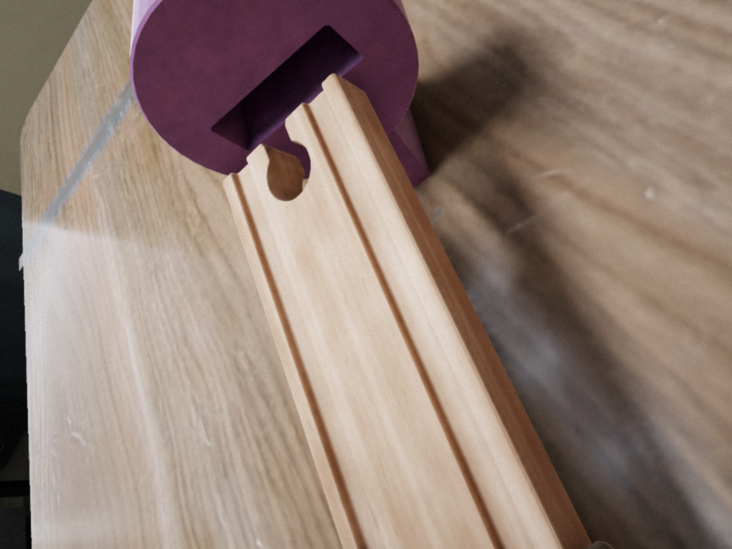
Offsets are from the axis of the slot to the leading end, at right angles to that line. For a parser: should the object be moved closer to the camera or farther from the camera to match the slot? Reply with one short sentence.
It should be moved closer to the camera.
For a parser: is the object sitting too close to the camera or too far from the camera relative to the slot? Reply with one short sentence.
It is too far from the camera.
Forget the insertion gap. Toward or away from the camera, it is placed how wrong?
Too far away from the camera
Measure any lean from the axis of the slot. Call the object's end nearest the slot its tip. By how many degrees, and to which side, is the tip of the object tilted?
11° to the left
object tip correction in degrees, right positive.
11
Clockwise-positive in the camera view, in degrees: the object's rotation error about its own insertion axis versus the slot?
-2°
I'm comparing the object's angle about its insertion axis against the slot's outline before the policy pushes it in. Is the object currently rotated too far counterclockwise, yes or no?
Yes.
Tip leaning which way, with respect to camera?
Toward the camera.
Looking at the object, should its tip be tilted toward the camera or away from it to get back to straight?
away
